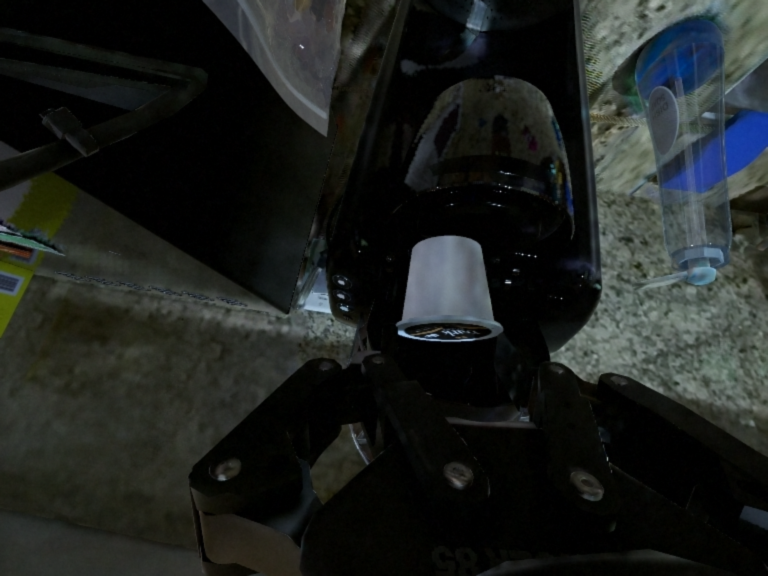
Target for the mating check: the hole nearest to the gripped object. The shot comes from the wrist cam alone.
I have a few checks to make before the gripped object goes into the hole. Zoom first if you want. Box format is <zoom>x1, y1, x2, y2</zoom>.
<zoom>330, 150, 560, 380</zoom>
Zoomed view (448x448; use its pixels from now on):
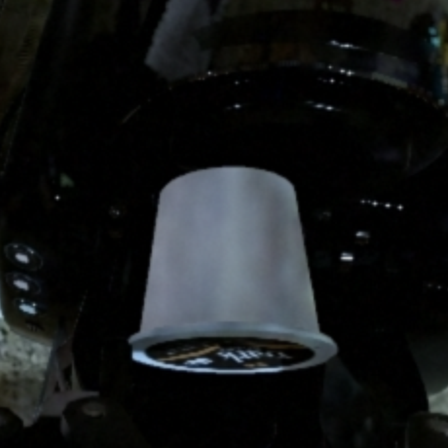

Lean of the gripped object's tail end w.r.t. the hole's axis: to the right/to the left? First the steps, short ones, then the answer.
Leading end at (226, 197)
30 mm back along its center line: (227, 304)
If it were straight, that would be at (212, 304)
The difference has a component of 14.8 px to the right
At about 3.94 px/mm, that's 14.8 / 3.94 = 3.8 mm
Its tail end leans asin(3.8 / 30) = 7° that way, so its leading end points to the left
Answer: Right

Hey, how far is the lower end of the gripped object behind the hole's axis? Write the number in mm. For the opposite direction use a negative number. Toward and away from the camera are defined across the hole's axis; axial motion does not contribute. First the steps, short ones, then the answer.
Leading end at (226, 197), hole at (283, 166)
Gap along the axis ≈ 12.6 mm
Pushed straight in, it lands at (231, 156)
Its miss has a component of 6.3 px toward the viewer
Scale that way ≈ 1.67 px/mm
Offset = 6.3 / 1.67 = 3.8 mm
Answer: -3.8

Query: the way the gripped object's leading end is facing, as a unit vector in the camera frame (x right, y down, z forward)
[0.05, -0.95, 0.32]
